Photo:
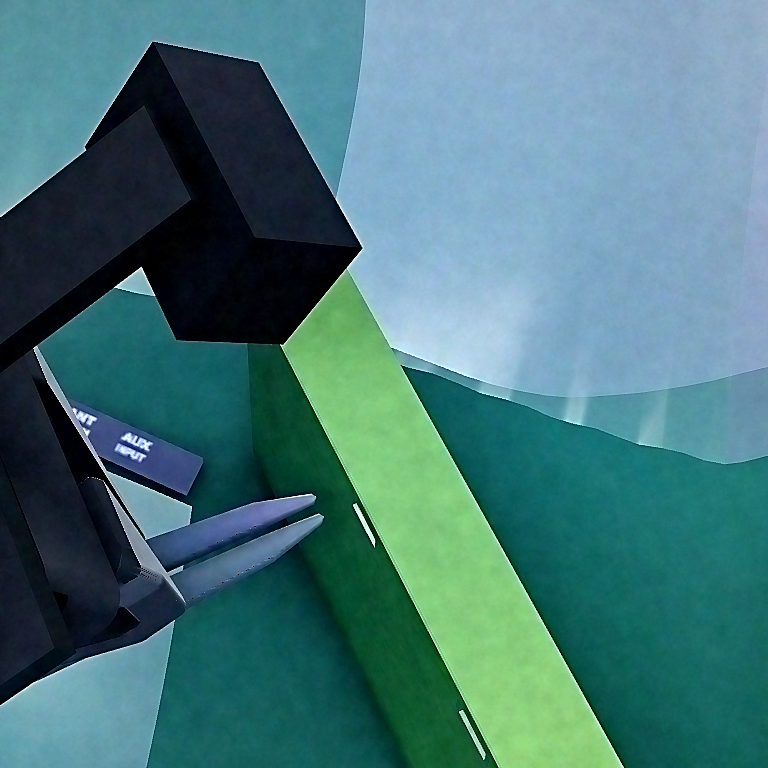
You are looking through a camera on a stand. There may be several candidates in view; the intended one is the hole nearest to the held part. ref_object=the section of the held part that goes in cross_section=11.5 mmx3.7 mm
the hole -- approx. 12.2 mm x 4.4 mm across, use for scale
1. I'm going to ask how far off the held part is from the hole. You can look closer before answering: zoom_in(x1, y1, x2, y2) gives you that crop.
zoom_in(160, 330, 440, 610)
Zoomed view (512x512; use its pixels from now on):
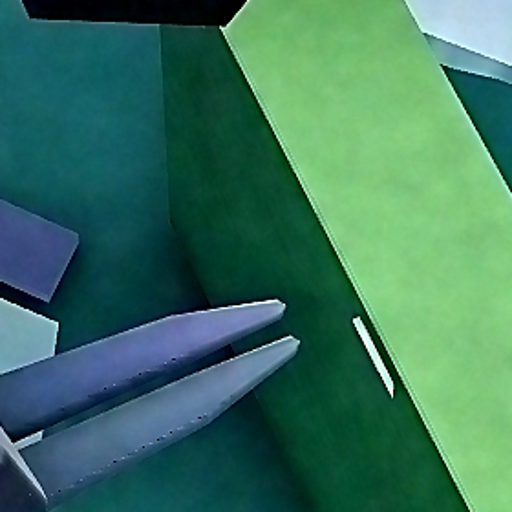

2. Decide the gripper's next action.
Swing the held part's rear end 3 degrees to the near side, pivoting on its leading end. Shift the held part 7.2 mm toward the bottom of the picture. Then guide it straight in.

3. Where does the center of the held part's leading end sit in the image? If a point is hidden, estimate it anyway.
[294, 322]

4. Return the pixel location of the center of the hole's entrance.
[372, 351]

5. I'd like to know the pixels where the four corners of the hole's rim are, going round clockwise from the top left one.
[353, 304], [393, 383], [392, 398], [352, 319]

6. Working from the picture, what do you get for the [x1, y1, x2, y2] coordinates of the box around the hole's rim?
[352, 304, 393, 398]

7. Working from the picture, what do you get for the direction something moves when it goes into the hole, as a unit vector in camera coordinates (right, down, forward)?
[0.90, -0.35, 0.25]

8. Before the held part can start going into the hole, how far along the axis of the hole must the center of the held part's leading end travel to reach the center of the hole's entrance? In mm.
8.0 mm

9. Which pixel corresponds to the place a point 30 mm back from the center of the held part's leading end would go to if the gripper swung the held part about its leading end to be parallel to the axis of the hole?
[75, 411]

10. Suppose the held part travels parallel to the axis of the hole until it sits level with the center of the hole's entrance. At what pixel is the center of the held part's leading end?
[350, 299]
